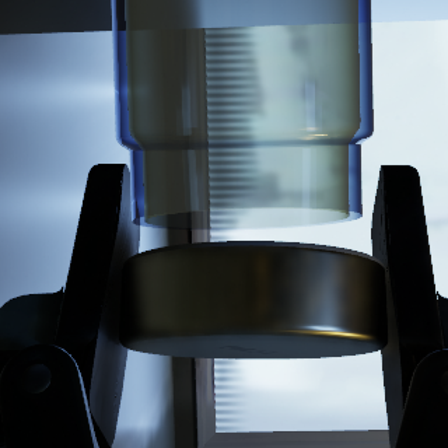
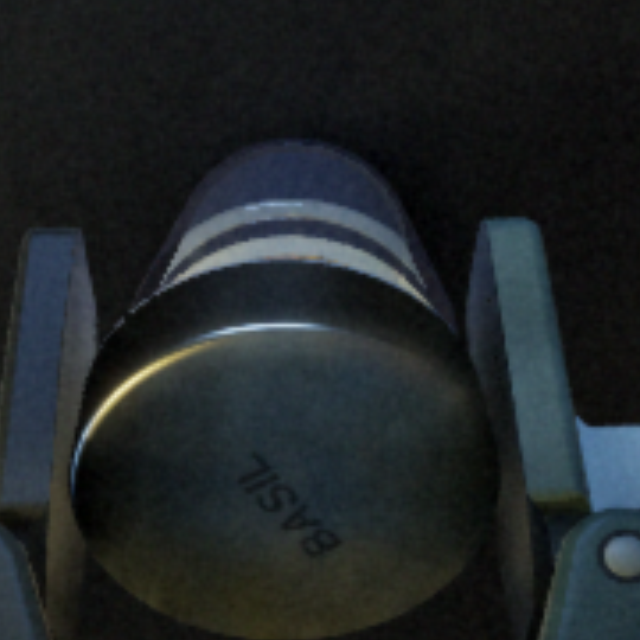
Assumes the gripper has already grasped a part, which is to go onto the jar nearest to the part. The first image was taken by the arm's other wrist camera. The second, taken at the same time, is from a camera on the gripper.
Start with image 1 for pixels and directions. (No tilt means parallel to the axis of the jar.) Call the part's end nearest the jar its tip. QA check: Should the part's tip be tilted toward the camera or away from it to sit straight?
The tip should be tilted 19° toward the camera.
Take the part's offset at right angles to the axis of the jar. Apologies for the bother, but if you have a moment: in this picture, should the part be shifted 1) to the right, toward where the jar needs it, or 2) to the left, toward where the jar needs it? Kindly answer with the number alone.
2
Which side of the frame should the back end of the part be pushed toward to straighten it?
Right
